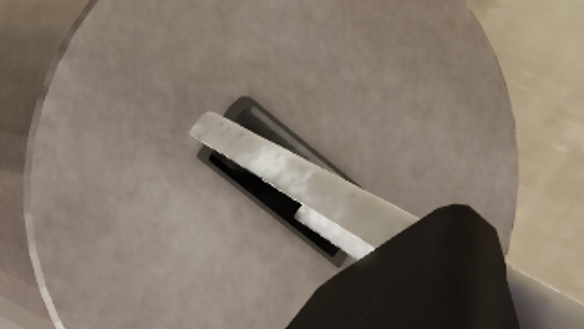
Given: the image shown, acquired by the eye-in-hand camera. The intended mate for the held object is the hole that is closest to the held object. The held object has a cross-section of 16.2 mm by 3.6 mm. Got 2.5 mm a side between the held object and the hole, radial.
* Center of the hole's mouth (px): (290, 180)
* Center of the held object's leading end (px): (252, 163)
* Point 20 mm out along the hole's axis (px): (373, 196)
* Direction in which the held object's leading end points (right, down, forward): [-0.22, -0.06, 0.97]
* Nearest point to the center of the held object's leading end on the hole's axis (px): (337, 189)
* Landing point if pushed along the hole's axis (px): (209, 156)
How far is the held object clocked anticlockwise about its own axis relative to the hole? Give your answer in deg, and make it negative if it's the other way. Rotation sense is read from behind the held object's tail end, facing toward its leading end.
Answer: -1
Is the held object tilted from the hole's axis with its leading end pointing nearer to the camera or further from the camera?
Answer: Further
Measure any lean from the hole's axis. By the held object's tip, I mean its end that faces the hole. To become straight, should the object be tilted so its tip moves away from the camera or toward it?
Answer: It should be tilted so its tip moves toward the camera.
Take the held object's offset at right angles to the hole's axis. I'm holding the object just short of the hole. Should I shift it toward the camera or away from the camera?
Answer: I should shift it away from the camera.
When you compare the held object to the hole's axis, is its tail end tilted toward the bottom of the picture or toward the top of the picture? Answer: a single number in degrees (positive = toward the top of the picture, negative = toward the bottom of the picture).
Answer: -6
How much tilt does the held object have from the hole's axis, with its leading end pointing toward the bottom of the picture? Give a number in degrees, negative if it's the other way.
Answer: -6
